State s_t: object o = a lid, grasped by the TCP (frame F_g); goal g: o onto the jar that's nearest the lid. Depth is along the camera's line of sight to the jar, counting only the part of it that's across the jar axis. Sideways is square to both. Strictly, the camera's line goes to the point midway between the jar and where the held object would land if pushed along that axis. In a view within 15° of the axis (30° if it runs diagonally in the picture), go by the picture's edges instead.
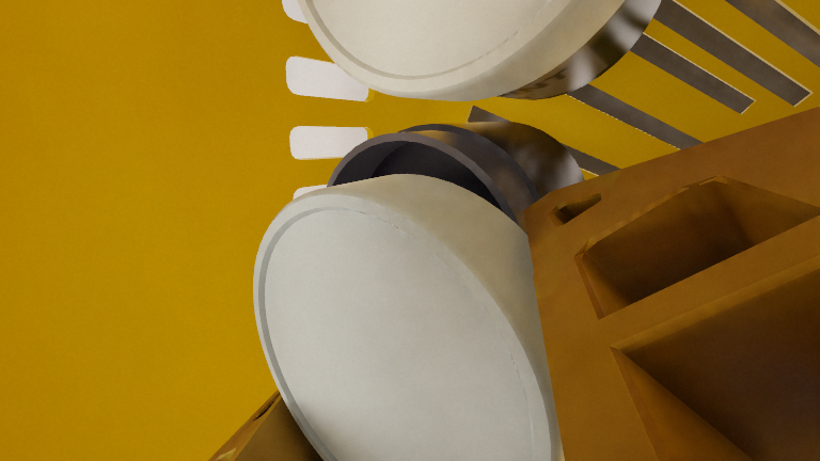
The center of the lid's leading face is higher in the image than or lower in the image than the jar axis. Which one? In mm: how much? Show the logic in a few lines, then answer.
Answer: Leading end at (417, 326), jar at (404, 260)
Gap along the axis ≈ 6.2 mm
Pushed straight on, it lands at (435, 310)
Its miss has a component of 58.7 px toward the bottom of the picture
Scale that way ≈ 5.19 px/mm
Offset = 58.7 / 5.19 = 11.3 mm
Final answer: lower, 11.3 mm
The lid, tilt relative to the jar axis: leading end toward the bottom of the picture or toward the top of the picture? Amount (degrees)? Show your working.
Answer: Leading end at (417, 326)
10 mm back along its center line: (381, 356)
If it were straight, that would be at (382, 356)
The difference has a component of 0.8 px toward the top of the picture
At about 6.57 px/mm, that's 0.8 / 6.57 = 0.1 mm
Its back end leans asin(0.1 / 10) = 1° that way, so its leading end points toward the bottom of the picture
Final answer: down, 1°
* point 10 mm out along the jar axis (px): (371, 279)
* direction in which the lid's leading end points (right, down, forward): [0.57, -0.25, 0.78]
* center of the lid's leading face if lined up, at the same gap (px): (384, 271)
